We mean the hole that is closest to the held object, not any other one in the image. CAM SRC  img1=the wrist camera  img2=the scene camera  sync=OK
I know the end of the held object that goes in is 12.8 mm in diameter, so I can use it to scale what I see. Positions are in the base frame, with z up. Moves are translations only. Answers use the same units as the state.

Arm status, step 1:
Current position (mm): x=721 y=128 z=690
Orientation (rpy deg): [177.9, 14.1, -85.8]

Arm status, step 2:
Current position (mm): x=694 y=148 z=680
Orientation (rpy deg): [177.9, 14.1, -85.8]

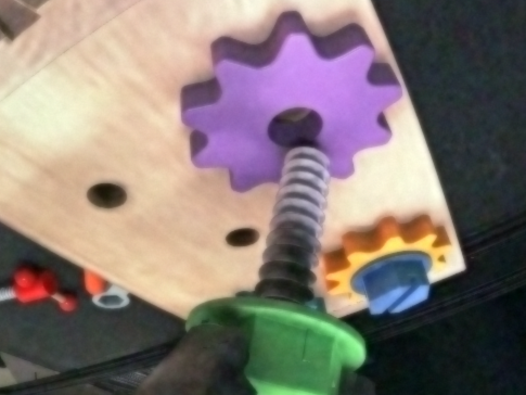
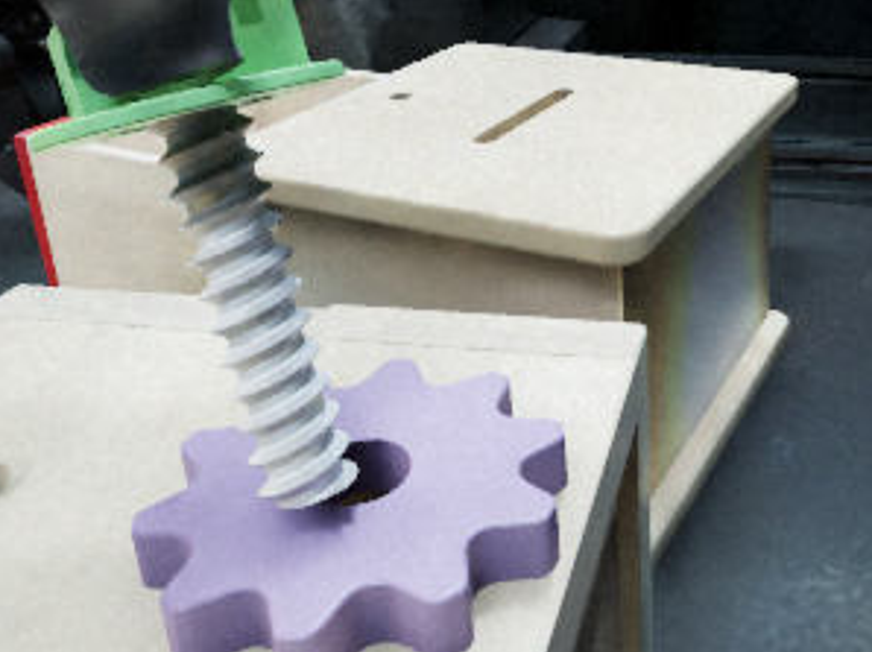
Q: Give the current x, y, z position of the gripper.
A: x=694 y=148 z=680
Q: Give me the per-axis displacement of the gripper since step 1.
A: x=-27 y=20 z=-10
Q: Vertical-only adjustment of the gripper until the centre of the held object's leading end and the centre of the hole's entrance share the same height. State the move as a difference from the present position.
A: x=0 y=0 z=-4
